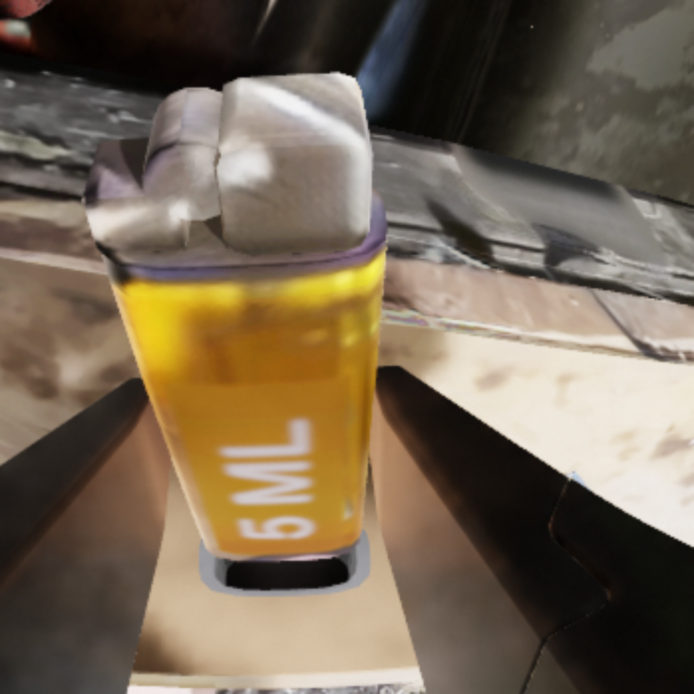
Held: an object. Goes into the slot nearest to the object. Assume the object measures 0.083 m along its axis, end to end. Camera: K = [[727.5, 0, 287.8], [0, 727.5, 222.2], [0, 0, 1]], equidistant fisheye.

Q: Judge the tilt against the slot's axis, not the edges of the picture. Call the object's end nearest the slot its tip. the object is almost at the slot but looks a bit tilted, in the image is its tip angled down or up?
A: its tip is angled down.
